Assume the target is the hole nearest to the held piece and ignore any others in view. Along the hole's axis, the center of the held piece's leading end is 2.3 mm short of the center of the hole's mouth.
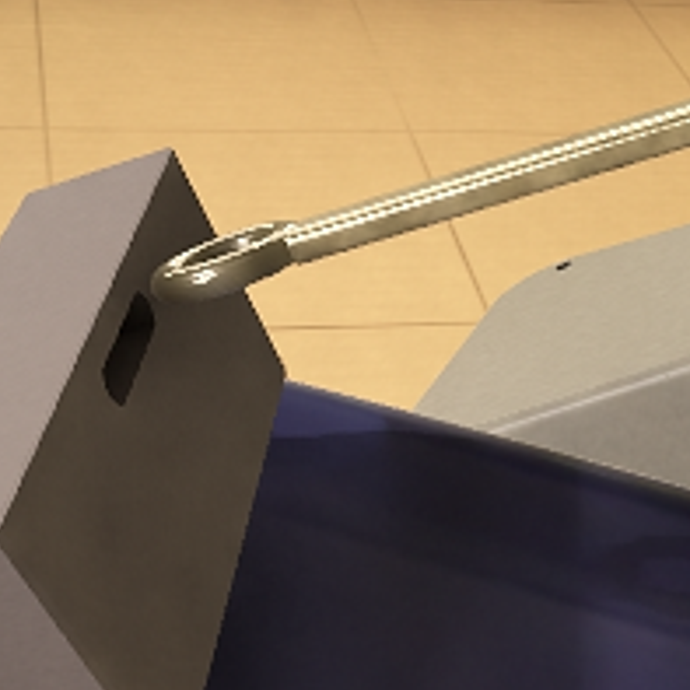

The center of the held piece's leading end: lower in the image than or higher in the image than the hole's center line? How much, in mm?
higher, 6 mm

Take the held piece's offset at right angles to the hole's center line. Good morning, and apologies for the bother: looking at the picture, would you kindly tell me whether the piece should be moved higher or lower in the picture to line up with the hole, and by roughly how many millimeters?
Lower, by 6 mm

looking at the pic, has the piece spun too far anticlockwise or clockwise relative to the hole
clockwise

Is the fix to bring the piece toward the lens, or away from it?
Toward the lens, 7 mm.

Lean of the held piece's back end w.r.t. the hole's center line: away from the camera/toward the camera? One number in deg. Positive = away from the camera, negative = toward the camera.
-1

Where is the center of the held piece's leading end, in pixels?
(157, 284)

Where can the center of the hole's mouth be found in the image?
(130, 347)

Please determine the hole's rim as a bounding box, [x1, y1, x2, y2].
[103, 292, 154, 405]

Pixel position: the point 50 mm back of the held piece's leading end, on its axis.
(583, 153)

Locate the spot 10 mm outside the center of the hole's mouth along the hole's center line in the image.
(213, 322)

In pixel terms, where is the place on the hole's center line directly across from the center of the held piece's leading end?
(149, 341)

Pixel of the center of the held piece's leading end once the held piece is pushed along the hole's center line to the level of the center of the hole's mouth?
(139, 290)
